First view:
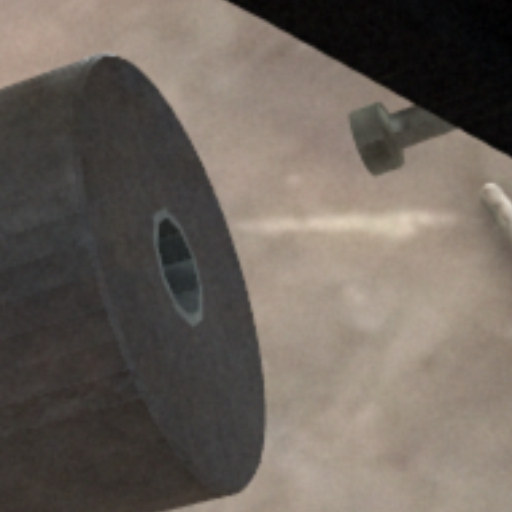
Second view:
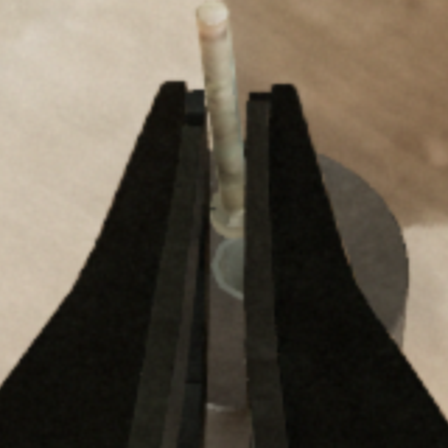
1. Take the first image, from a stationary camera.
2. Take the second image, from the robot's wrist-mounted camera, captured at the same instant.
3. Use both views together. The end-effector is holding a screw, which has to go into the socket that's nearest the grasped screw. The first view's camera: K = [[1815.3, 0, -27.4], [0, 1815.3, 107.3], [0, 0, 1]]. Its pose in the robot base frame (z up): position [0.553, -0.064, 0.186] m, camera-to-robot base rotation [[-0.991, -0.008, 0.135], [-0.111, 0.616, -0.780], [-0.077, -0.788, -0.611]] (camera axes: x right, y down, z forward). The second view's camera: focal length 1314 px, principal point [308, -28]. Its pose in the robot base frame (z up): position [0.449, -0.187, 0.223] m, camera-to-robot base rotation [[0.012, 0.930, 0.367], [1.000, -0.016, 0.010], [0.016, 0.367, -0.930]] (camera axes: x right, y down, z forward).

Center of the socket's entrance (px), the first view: [178, 266]
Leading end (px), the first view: [361, 144]
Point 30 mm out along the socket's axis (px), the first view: [483, 174]
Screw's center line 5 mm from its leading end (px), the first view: [413, 125]
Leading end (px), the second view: [236, 218]
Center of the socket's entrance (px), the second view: [254, 264]
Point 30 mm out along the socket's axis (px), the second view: [246, 134]
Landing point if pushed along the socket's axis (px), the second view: [243, 304]
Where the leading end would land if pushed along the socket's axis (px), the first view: [151, 211]

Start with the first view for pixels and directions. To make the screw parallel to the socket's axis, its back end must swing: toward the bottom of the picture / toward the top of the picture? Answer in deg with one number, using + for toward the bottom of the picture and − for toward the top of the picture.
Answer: 3

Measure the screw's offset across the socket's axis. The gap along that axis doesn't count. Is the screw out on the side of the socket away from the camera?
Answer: No

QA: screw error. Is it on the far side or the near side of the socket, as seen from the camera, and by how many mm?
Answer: Near side, 2.9 mm
